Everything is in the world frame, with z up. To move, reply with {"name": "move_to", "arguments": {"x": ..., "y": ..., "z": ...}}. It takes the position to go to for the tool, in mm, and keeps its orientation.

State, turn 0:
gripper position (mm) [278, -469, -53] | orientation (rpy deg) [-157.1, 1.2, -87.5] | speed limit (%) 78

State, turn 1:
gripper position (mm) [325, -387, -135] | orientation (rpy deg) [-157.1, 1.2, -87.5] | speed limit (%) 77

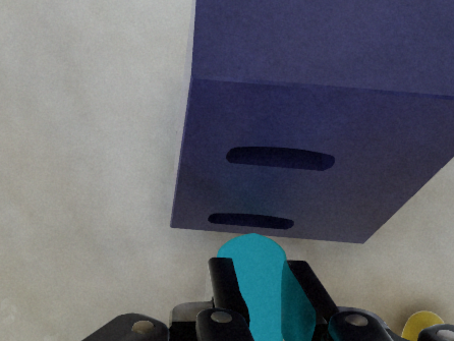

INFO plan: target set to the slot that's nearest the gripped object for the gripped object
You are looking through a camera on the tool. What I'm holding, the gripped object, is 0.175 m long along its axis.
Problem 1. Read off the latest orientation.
[-157.1, 1.2, -87.5]

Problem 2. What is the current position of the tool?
[325, -387, -135]
